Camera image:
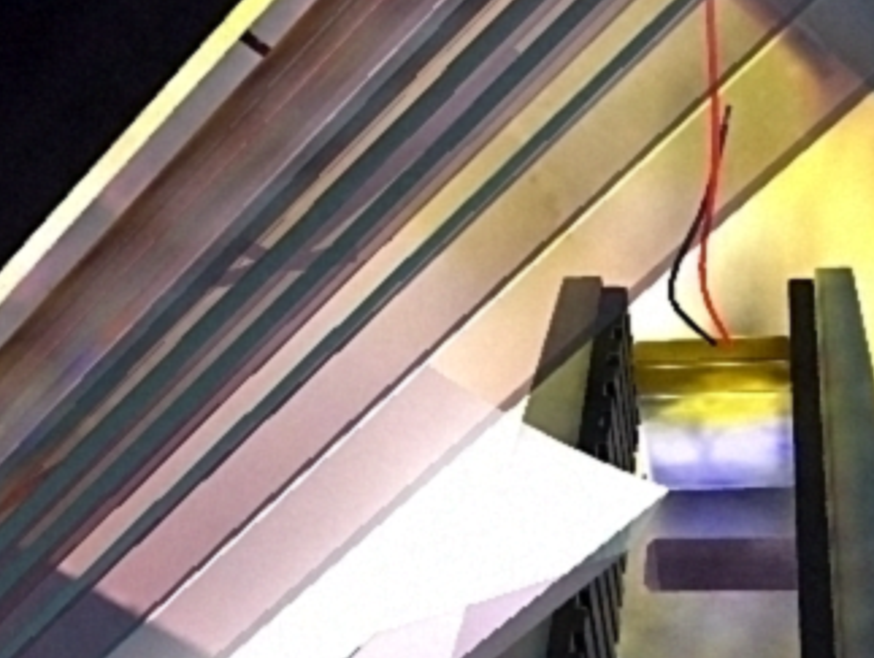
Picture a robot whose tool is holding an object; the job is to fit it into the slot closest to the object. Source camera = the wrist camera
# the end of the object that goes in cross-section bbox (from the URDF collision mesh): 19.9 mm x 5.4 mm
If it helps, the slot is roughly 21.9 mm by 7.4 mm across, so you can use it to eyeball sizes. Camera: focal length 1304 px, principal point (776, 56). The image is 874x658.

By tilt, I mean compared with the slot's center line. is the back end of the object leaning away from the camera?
no
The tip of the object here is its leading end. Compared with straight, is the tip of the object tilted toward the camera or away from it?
The tip is tilted 7° away from the camera.
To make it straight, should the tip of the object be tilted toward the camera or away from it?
The tip should be tilted 7° toward the camera.
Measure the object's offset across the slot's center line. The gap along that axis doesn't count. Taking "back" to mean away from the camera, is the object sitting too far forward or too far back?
too far back
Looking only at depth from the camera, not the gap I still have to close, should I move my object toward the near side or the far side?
Toward the near side.
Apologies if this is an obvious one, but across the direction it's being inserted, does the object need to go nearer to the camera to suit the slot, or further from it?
nearer
